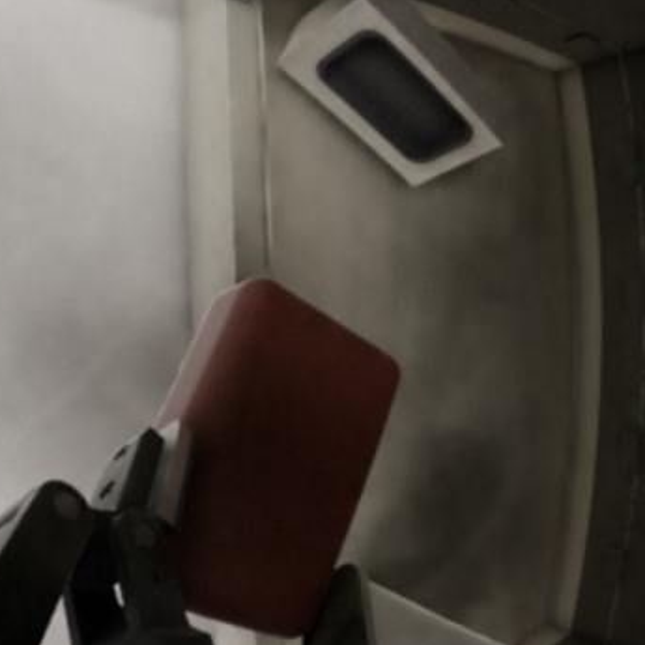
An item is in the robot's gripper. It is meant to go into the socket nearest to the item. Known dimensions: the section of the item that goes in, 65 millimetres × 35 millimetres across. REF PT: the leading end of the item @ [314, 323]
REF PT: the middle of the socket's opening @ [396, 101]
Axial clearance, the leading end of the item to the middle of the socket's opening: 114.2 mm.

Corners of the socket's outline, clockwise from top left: [315, 72], [373, 29], [474, 133], [414, 163]
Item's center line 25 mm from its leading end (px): [287, 390]
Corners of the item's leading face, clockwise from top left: [225, 288], [265, 269], [401, 358], [352, 365]
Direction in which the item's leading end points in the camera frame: [0.36, -0.84, 0.41]
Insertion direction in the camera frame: [0.32, -0.81, 0.49]
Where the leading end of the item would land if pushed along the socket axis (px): [383, 108]

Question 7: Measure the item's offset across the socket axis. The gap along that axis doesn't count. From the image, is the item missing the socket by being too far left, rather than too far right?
Yes

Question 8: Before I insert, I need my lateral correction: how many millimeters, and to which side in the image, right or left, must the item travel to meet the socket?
4.6 mm, right

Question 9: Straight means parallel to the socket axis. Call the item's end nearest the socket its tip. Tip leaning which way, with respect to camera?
Toward the camera.

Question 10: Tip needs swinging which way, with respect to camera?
Away from the camera.

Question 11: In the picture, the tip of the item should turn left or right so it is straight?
left

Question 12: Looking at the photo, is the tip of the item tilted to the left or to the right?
To the right.

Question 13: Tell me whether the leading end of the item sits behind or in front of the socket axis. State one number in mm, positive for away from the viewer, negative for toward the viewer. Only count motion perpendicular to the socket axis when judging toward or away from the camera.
5.9

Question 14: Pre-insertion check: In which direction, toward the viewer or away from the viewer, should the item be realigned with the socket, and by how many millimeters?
Toward the viewer, 5.9 mm

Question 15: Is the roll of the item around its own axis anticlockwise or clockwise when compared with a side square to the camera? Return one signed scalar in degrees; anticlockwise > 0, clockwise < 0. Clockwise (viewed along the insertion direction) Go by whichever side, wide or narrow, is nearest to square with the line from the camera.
-28

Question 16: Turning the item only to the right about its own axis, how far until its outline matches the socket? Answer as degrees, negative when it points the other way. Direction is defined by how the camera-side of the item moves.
4

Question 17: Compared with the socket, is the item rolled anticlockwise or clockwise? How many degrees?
4 degrees anticlockwise
